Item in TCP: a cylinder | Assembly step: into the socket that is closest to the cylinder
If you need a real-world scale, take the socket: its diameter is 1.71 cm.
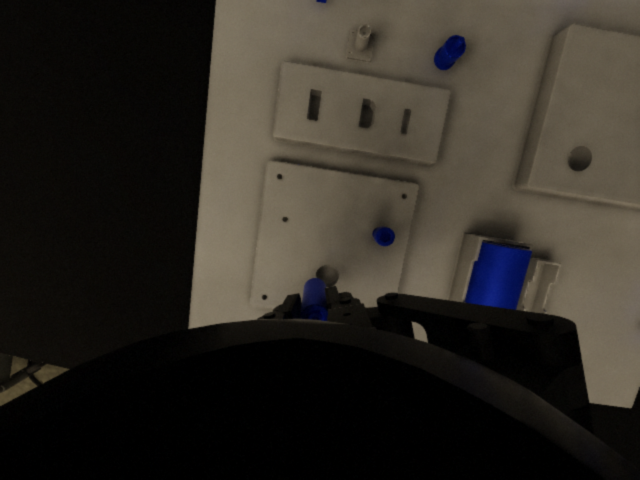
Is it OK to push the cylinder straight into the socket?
No. Shift the cylinder 9.5 mm right and 4.9 mm closer to the camera. Then push it straight in.

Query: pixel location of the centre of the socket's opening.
(327, 276)

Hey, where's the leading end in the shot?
(315, 288)

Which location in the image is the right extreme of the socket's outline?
(338, 275)

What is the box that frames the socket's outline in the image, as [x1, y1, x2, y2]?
[315, 265, 338, 287]

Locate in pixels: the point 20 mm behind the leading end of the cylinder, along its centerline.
(315, 298)

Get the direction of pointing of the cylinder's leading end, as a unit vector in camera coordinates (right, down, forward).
[-0.02, -0.14, 0.99]

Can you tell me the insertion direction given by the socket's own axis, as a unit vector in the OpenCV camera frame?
[-0.01, -0.15, 0.99]

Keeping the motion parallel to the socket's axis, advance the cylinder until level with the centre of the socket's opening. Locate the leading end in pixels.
(315, 283)

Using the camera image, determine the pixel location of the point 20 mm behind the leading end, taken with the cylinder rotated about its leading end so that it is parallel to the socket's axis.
(314, 299)

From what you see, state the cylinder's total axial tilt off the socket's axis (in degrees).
1
